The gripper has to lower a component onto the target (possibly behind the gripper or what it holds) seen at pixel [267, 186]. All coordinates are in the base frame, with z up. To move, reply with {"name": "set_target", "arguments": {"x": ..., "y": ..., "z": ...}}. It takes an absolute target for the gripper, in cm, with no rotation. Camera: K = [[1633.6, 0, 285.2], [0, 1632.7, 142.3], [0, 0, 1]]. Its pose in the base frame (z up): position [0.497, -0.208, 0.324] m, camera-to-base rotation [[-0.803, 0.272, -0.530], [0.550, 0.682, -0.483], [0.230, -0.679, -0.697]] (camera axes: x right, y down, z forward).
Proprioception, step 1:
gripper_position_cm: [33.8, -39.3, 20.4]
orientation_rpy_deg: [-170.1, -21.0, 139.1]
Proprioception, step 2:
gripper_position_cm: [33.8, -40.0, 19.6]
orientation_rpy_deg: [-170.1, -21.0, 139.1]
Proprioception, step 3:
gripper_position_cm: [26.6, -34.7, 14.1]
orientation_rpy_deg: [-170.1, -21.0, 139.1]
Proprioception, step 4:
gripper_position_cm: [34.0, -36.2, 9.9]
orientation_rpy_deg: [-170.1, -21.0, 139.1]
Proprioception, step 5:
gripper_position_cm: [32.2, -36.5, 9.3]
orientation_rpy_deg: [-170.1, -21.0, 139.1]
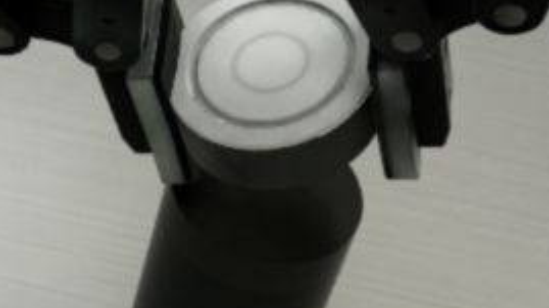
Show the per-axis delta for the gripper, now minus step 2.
[-1.6, 3.5, -10.3]

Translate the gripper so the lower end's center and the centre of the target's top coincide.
{"name": "set_target", "arguments": {"x": 31.9, "y": -36.4, "z": 6.9}}

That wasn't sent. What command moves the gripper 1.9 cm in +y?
{"name": "set_target", "arguments": {"x": 32.2, "y": -34.6, "z": 9.3}}
